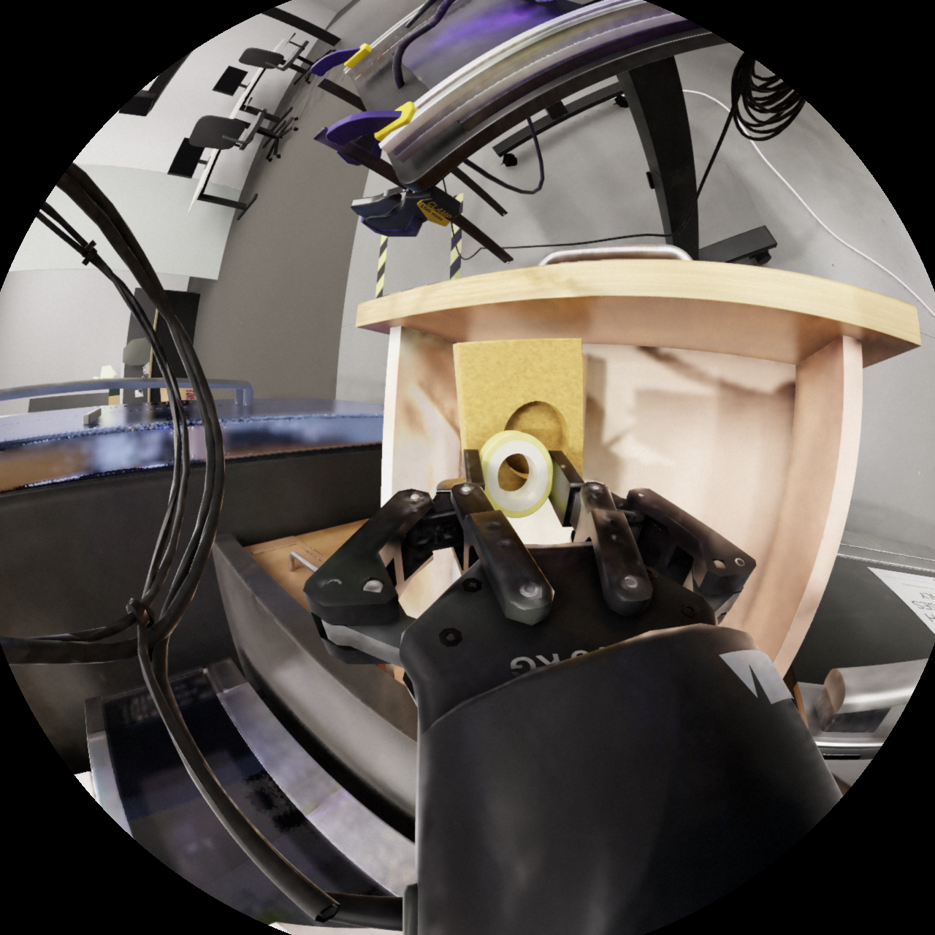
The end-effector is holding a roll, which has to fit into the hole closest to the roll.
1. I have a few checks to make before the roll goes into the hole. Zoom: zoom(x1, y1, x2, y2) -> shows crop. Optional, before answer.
zoom(350, 350, 580, 580)
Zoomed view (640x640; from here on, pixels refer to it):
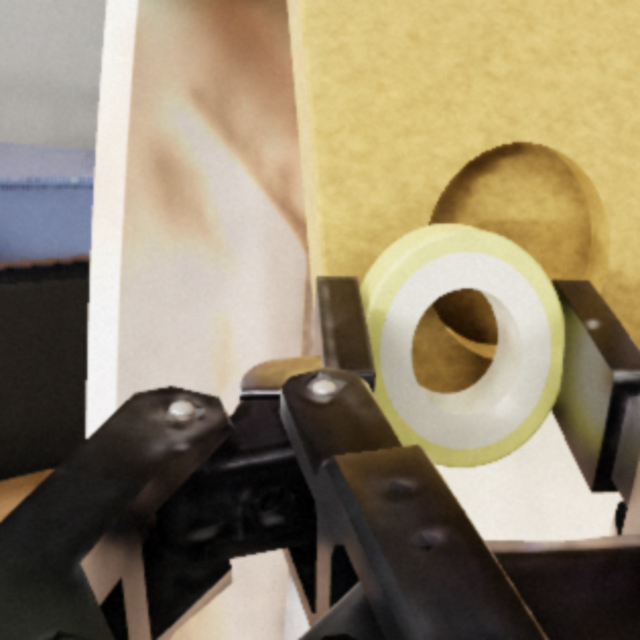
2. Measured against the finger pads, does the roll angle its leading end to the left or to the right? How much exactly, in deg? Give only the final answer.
0.6 deg left
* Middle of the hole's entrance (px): [519, 254]
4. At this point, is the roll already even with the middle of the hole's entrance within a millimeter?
No
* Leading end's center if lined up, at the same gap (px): [538, 269]
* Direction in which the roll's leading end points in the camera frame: [-0.06, -0.19, 0.98]
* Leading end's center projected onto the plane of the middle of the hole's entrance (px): [433, 317]
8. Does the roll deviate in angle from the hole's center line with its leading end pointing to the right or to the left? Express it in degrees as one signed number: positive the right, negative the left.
3.7
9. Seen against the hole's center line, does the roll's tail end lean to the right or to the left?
Left
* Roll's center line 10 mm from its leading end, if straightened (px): [462, 354]
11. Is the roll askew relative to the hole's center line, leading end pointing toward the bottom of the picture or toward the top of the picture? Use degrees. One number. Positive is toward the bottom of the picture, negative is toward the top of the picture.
7.7
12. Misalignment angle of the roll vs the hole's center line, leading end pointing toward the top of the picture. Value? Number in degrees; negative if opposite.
-7.7
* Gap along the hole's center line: 11.0 mm
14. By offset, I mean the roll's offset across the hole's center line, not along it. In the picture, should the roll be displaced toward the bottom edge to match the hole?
No
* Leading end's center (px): [447, 335]
